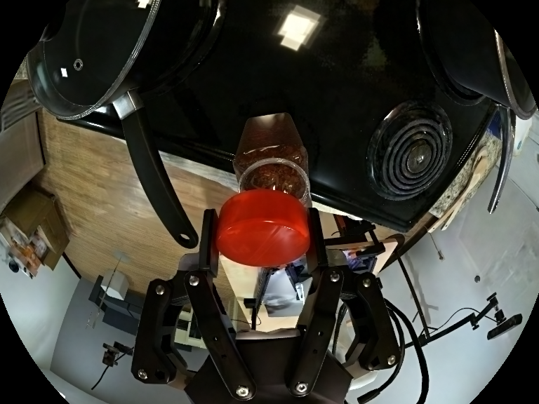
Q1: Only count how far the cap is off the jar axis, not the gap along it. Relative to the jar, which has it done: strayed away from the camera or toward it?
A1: away

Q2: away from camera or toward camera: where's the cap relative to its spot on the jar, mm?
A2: away from camera, 1.7 mm

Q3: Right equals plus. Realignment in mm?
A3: 8.0 mm

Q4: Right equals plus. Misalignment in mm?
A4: -8.0 mm

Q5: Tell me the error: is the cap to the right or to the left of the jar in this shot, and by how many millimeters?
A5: To the left, 8.0 millimeters

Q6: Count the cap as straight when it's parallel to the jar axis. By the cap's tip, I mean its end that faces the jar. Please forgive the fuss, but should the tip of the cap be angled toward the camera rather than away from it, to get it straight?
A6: No
